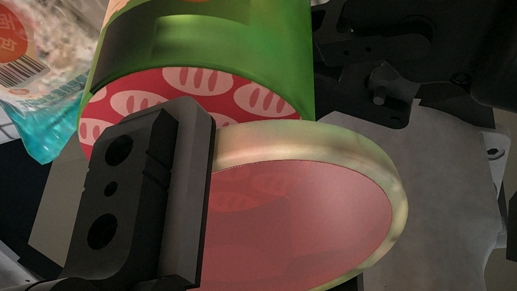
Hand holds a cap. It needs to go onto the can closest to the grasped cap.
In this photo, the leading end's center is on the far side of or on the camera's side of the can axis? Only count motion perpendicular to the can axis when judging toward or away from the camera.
Camera's side
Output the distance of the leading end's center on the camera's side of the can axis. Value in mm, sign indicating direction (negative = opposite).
8.1
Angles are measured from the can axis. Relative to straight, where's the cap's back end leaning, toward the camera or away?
It's leaning toward the camera.
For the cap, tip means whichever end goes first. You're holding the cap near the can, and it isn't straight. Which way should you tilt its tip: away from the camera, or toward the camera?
toward
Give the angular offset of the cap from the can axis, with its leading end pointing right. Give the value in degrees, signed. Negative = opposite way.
-10
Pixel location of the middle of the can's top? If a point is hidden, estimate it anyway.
(196, 152)
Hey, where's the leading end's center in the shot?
(258, 215)
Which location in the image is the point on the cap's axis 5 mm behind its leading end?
(261, 232)
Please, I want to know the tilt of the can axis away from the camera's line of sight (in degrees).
54°
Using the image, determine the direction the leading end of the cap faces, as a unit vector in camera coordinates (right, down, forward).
[-0.14, -0.77, 0.63]
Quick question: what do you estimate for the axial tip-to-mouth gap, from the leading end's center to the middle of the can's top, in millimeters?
23.8 mm
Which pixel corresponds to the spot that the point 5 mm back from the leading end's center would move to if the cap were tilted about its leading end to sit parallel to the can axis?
(257, 233)
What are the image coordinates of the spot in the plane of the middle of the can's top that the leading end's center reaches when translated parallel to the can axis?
(261, 140)
